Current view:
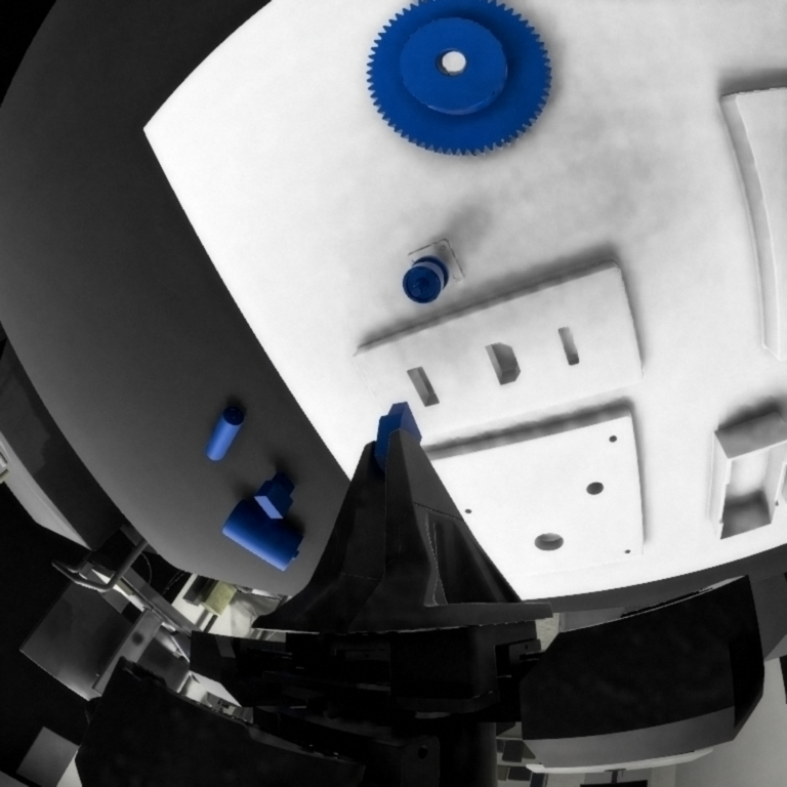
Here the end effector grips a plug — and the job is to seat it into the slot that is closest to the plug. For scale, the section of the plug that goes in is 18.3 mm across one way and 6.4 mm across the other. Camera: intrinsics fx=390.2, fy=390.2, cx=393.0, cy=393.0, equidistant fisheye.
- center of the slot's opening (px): (423, 387)
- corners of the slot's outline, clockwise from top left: (406, 370), (421, 365), (440, 402), (424, 406)
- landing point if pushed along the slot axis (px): (418, 395)
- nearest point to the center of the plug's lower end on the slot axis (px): (412, 412)
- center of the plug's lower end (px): (407, 421)

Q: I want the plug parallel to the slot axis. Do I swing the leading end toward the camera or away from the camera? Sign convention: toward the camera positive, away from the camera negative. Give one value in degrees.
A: -0.1
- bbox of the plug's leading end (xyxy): [392, 401, 422, 439]

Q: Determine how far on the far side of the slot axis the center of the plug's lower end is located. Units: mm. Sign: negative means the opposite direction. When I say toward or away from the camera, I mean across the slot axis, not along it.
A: 5.3
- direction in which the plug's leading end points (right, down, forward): [0.26, -0.54, 0.80]

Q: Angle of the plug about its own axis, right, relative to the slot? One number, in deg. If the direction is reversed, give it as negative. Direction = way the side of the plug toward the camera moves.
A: 5.9

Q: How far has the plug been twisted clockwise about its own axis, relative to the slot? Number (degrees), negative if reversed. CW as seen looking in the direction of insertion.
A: 5.9
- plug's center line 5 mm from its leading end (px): (404, 428)
